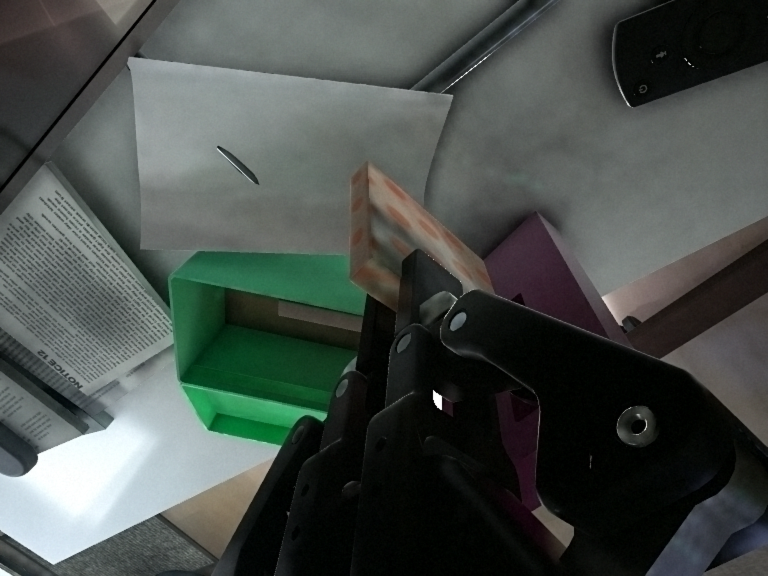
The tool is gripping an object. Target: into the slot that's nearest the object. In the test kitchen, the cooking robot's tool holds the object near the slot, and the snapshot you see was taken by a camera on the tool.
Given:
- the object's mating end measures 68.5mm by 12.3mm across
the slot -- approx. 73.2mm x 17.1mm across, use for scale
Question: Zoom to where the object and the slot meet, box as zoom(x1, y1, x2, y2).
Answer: zoom(300, 140, 710, 550)
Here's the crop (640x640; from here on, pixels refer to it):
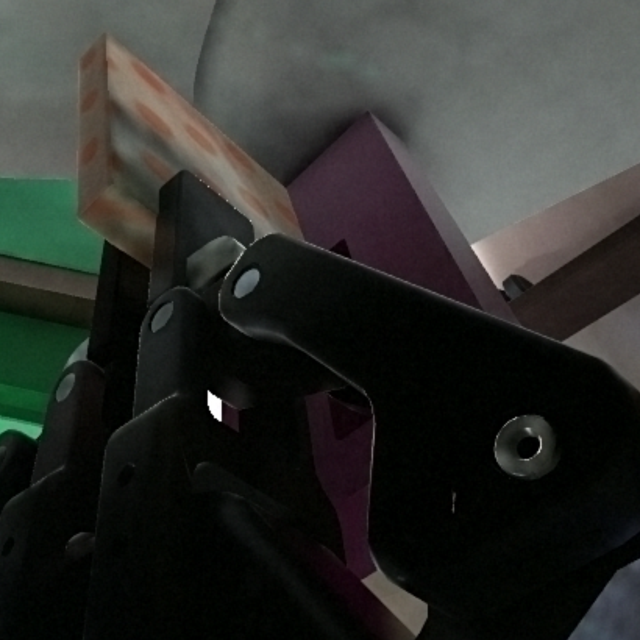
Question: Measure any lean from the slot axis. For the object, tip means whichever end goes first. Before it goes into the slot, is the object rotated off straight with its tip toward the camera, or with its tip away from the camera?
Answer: It's rotated with its tip away from the camera.
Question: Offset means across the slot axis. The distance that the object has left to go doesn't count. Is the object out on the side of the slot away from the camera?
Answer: Yes
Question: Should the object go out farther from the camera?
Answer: No
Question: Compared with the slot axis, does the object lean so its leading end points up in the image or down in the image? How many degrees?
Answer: Up, 3 degrees
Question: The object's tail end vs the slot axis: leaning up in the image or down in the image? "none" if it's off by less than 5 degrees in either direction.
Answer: none
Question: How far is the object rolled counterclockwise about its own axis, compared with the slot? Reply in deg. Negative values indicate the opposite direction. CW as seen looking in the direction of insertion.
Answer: -4
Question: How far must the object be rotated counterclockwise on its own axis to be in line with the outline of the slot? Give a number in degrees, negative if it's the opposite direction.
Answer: +4
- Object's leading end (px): [297, 275]
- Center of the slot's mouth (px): [341, 324]
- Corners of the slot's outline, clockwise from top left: [302, 273], [344, 236], [397, 399], [336, 443]
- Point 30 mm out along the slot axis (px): [255, 255]
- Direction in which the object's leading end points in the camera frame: [0.75, 0.49, 0.45]
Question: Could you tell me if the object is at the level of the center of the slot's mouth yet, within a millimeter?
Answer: No
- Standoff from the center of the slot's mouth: 11.6 mm
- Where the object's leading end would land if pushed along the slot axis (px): [328, 300]
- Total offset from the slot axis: 14.1 mm
